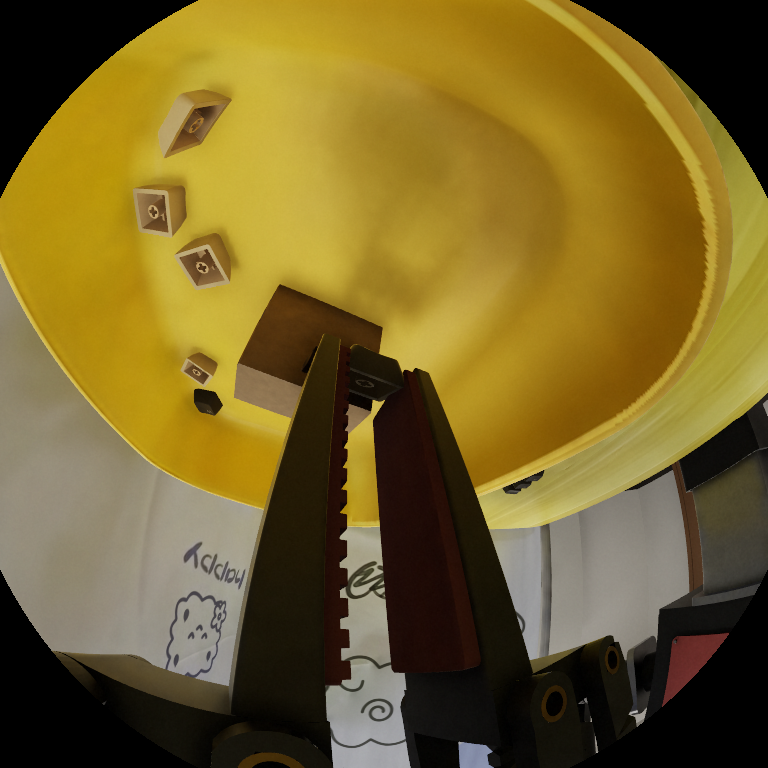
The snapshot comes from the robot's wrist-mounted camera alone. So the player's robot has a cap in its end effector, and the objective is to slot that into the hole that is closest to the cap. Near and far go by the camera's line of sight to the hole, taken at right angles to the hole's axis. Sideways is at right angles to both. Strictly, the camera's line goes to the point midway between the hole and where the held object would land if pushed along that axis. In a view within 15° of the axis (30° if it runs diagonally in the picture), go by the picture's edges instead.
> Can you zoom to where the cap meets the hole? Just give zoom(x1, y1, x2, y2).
zoom(280, 300, 440, 460)
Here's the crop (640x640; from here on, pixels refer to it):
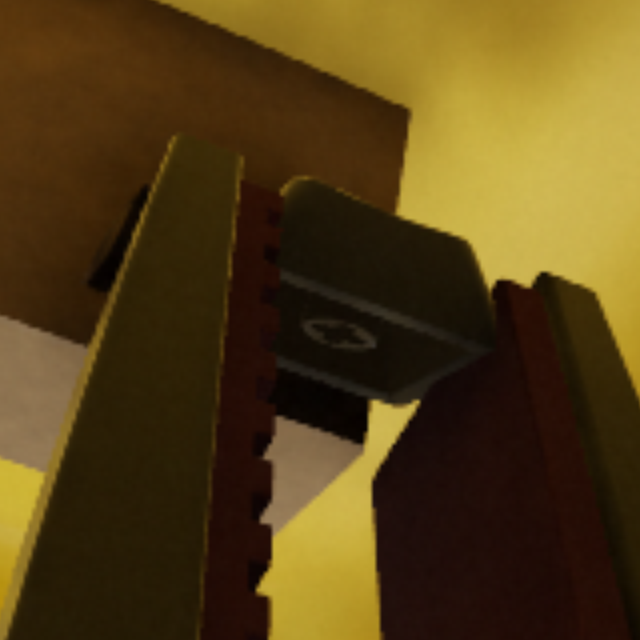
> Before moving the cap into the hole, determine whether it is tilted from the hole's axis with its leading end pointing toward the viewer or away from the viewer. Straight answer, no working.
Away
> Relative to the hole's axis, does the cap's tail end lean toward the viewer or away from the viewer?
Toward
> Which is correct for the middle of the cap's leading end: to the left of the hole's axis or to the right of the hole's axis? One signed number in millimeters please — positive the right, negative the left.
8
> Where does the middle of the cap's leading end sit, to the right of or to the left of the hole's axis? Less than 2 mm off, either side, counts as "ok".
Right
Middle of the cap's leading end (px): (310, 315)
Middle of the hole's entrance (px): (213, 270)
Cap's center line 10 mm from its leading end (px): (355, 282)
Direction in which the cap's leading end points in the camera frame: [-0.40, 0.22, 0.89]
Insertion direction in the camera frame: [-0.47, 0.48, 0.74]
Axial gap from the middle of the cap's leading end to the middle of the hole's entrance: 4 mm
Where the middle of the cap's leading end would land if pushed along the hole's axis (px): (291, 339)
